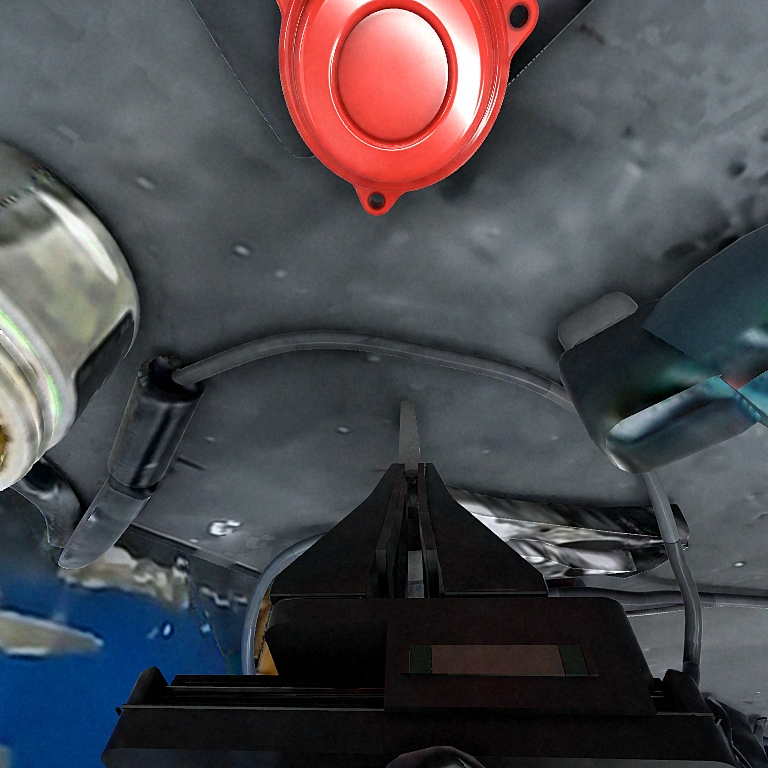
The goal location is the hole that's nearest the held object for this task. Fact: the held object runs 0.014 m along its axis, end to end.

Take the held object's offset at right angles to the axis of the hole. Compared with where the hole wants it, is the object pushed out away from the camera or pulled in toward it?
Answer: Pushed out

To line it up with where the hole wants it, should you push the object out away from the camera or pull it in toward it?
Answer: Pull in

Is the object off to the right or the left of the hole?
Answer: It's off to the right.

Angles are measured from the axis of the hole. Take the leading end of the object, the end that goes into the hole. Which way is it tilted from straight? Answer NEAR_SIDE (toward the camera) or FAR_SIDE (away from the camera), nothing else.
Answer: NEAR_SIDE

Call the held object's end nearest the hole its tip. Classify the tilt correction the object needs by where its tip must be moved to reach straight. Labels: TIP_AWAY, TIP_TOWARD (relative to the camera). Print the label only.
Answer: TIP_AWAY
